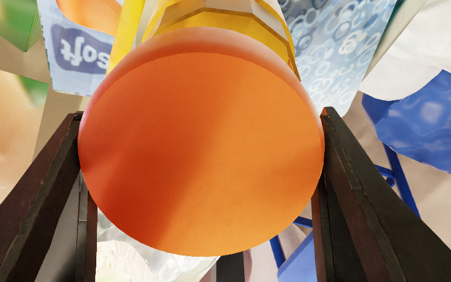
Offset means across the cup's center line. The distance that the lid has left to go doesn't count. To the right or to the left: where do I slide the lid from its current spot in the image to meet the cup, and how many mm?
To the right, 4.3 mm
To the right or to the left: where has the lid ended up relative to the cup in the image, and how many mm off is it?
To the left, 4.3 mm
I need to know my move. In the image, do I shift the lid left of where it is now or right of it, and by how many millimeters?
Right of it, 4.3 mm
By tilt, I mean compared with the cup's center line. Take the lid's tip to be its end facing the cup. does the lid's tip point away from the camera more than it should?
yes
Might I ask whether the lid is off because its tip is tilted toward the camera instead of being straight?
No
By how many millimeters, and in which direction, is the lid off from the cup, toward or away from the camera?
3.2 mm away from the camera
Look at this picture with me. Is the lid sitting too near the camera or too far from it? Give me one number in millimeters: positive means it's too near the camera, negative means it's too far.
-3.2 mm
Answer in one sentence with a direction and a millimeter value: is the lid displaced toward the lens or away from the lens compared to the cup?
It is displaced 3.2 mm away from the lens.
